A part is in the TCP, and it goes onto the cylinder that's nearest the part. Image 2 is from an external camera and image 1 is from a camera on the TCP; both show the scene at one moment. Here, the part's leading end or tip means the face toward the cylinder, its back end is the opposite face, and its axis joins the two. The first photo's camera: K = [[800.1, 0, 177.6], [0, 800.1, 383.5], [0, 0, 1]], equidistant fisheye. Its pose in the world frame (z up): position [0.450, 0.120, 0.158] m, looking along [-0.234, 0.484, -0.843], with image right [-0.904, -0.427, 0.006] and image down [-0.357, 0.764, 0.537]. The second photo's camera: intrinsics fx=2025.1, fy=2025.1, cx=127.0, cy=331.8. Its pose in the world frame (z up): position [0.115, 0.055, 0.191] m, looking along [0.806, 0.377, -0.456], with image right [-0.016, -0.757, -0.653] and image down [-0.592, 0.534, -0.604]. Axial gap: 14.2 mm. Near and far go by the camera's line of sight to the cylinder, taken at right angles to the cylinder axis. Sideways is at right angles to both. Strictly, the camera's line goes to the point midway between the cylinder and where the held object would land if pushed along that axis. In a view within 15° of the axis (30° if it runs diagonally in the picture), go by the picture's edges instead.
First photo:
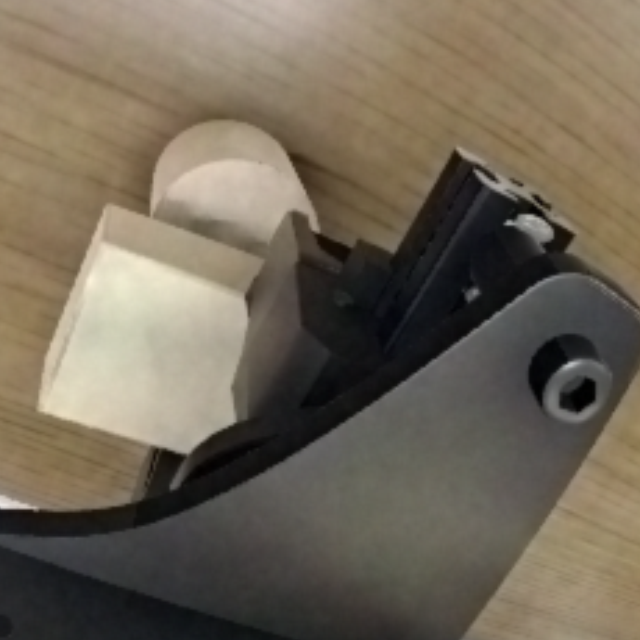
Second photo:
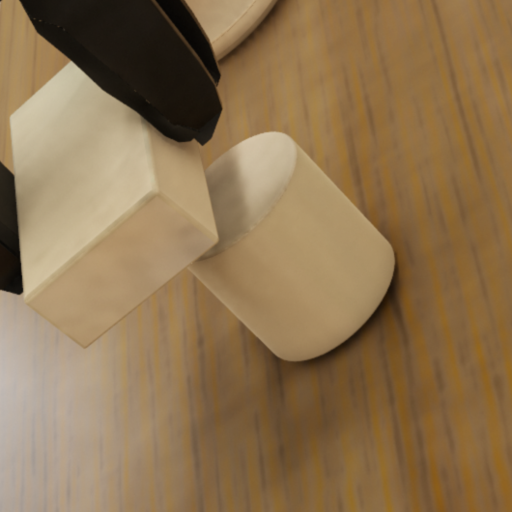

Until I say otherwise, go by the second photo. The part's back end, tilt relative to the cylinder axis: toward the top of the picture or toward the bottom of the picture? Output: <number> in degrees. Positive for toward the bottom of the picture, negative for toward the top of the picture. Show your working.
Leading end at (135, 198)
10 mm back along its center line: (94, 163)
If it were straight, that would be at (96, 160)
The difference has a component of 3.6 px toward the bottom of the picture
At about 5.87 px/mm, that's 3.6 / 5.87 = 0.6 mm
Its back end leans asin(0.6 / 10) = 3° that way, so its leading end points toward the top of the picture
Answer: 3
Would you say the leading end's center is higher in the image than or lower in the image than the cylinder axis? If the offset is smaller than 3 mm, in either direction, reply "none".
lower
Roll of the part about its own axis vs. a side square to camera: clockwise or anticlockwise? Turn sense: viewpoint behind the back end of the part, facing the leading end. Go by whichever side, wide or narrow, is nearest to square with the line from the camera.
clockwise
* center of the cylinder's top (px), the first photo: (235, 241)
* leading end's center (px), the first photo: (251, 343)
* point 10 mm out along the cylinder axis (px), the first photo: (239, 264)
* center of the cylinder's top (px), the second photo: (230, 194)
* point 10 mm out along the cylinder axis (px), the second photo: (194, 158)
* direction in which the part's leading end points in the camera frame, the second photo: [0.69, 0.55, 0.47]
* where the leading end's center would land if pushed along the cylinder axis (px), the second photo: (187, 249)
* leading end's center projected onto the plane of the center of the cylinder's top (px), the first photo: (244, 304)
